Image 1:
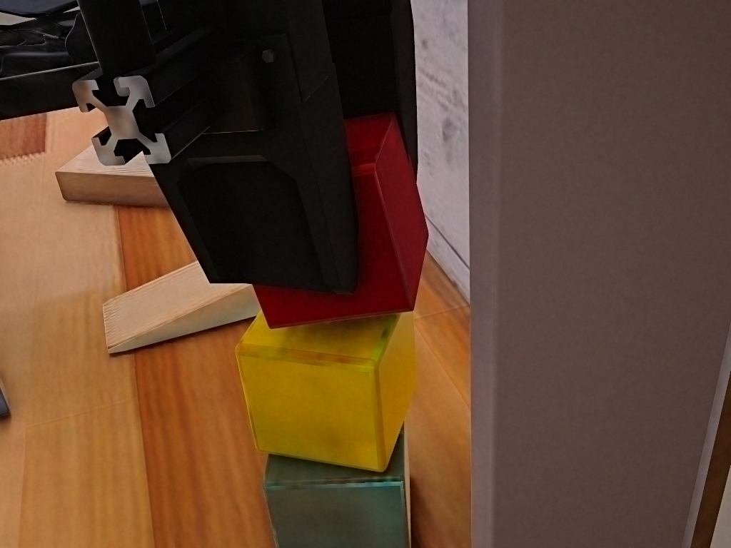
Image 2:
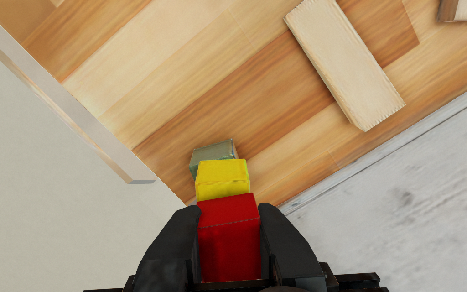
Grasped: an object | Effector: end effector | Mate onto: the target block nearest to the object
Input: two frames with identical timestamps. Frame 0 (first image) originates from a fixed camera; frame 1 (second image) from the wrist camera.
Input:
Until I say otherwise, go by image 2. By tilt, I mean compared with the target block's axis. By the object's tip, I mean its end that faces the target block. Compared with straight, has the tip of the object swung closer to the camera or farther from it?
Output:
farther
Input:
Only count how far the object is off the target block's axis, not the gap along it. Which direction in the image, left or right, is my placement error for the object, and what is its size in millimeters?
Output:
Right, 3 mm
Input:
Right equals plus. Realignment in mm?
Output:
-3 mm
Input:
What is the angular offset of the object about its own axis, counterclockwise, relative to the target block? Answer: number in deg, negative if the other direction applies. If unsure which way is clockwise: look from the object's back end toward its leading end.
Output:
7
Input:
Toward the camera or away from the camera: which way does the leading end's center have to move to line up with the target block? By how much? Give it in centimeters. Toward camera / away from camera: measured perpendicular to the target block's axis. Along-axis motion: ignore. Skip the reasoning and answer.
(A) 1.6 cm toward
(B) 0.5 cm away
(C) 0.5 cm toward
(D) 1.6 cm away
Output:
C
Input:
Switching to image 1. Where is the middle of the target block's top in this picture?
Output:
[326, 311]
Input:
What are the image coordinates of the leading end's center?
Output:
[354, 280]
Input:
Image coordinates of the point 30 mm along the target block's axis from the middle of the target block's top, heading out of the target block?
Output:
[309, 177]
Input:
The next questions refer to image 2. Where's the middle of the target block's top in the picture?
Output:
[223, 205]
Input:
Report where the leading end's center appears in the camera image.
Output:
[229, 221]
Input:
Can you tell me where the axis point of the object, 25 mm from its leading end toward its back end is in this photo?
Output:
[230, 248]
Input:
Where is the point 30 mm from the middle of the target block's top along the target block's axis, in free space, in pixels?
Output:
[223, 246]
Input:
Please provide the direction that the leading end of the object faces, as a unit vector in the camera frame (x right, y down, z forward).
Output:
[-0.03, -0.19, 0.98]
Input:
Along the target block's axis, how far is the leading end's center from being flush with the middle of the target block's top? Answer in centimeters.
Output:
0.6 cm
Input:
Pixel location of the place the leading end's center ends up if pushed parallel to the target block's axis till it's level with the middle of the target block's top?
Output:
[229, 213]
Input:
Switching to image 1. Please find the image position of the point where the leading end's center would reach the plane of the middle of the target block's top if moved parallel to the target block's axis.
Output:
[356, 306]
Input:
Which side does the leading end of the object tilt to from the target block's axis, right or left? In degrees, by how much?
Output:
Right, 10°
